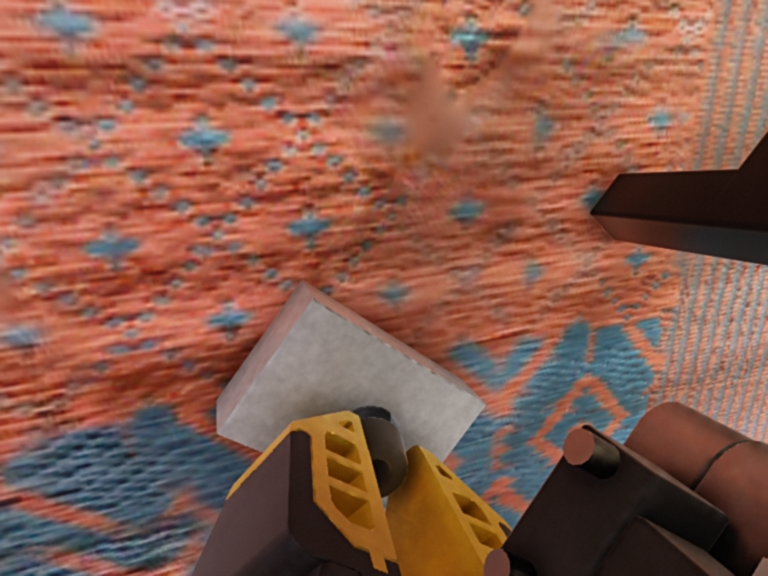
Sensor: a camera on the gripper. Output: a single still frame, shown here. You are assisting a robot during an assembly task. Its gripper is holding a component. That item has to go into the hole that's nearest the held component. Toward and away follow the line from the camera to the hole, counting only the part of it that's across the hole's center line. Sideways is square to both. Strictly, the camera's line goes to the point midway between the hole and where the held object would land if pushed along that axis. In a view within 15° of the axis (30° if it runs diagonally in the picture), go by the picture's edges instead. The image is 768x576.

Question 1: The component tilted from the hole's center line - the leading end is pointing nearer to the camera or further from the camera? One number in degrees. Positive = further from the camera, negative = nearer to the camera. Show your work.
Leading end at [366, 445]
10 mm back along its center line: [371, 466]
If it were straight, that would be at [375, 464]
The difference has a component of 0.6 px further from the camera
At about 2.35 px/mm, that's 0.6 / 2.35 = 0.3 mm
Its rear end leans asin(0.3 / 10) = 2° that way, so its leading end points nearer to the camera
Answer: -2

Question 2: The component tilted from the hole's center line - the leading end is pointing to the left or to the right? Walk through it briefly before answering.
Leading end at [366, 445]
10 mm back along its center line: [371, 466]
If it were straight, that would be at [375, 464]
The difference has a component of 4.4 px to the left
At about 3.11 px/mm, that's 4.4 / 3.11 = 1.4 mm
Its rear end leans asin(1.4 / 10) = 8° that way, so its leading end points to the right
Answer: Right

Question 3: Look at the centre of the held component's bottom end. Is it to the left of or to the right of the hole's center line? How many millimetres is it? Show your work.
Leading end at [366, 445], hole at [364, 438]
Gap along the axis ≈ 3.8 mm
Pushed straight in, it lands at [363, 439]
Its miss has a component of 1.0 px to the left
Scale that way ≈ 2.86 px/mm
Offset = 1.0 / 2.86 = 0.3 mm
Answer: Left, 0.3 mm

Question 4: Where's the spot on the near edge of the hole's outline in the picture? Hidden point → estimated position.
[350, 411]

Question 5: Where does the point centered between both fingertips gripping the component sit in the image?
[376, 437]

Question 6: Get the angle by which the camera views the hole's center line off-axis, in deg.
40 degrees

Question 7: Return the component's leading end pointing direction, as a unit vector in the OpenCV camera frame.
[-0.21, -0.38, 0.90]

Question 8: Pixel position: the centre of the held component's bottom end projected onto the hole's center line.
[367, 445]
